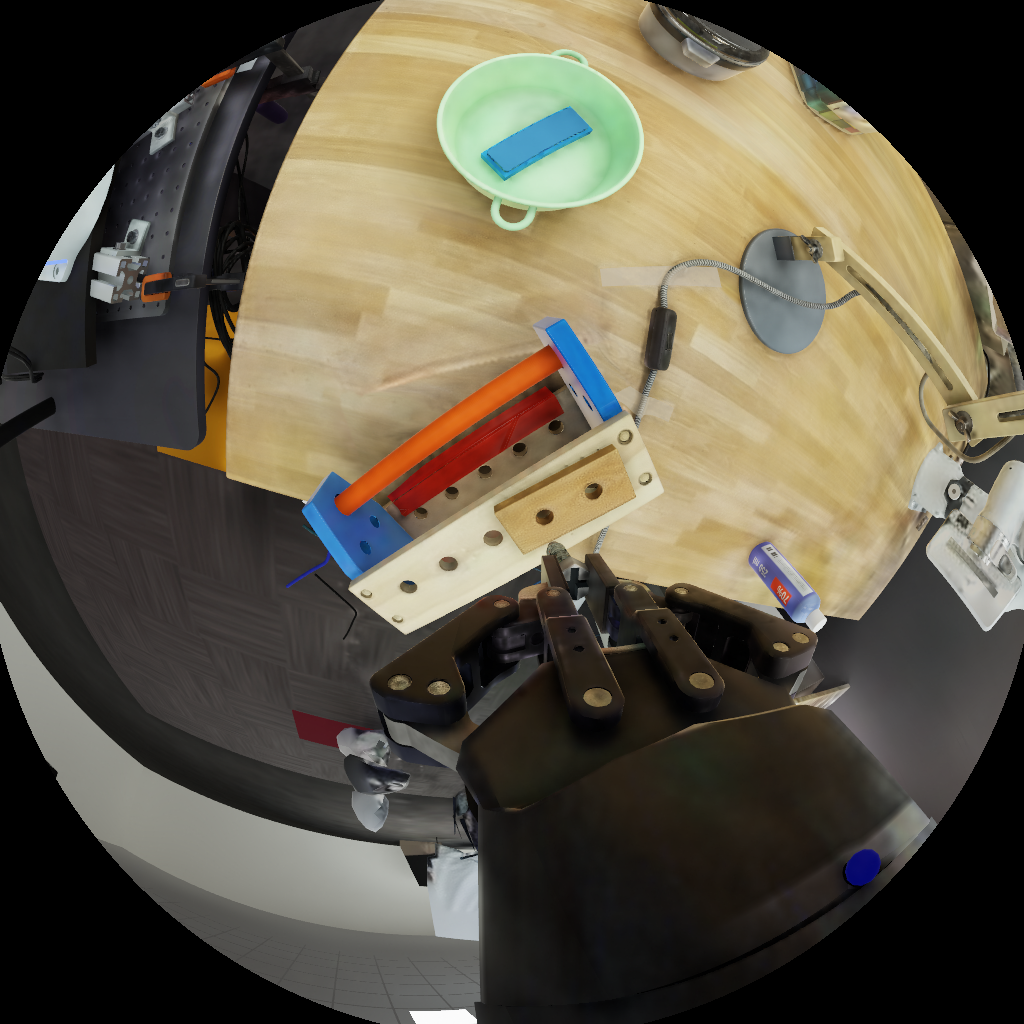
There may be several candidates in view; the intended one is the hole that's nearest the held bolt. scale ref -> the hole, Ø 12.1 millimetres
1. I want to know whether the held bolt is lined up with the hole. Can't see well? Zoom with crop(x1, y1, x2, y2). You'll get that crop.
crop(470, 480, 630, 640)
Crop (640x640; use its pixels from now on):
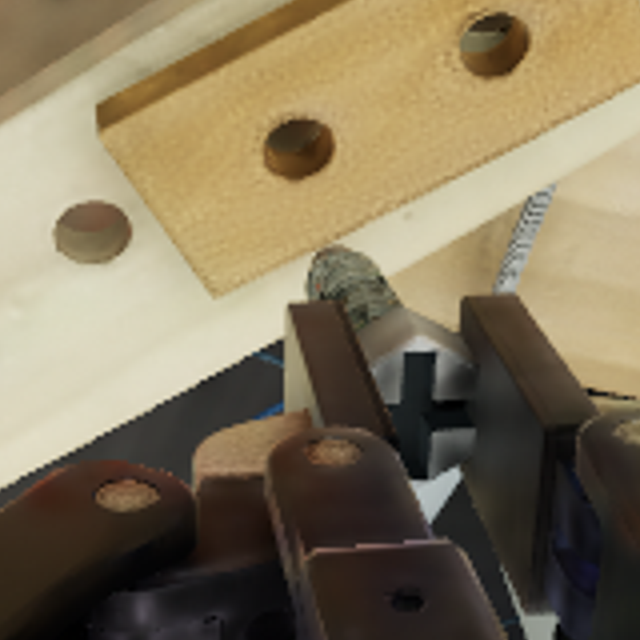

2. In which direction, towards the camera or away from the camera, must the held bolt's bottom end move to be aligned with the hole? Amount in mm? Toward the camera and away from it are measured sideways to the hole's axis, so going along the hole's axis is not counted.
away, 2.9 mm

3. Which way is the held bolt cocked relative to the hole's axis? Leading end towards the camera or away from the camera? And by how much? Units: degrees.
away, 18°

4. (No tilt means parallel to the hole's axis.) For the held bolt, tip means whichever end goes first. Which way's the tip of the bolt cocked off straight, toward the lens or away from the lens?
Away

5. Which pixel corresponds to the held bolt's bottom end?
(333, 267)

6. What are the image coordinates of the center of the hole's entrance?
(299, 150)

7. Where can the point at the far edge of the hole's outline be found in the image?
(308, 178)

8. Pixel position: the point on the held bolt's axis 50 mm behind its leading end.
(413, 413)

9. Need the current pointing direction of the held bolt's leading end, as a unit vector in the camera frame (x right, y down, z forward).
[-0.08, -0.24, 0.97]

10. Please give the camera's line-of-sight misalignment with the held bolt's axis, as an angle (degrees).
22°

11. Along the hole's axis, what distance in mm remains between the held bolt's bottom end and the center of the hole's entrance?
35.2 mm

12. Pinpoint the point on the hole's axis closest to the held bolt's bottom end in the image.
(341, 280)

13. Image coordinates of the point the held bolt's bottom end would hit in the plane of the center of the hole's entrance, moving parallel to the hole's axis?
(291, 137)
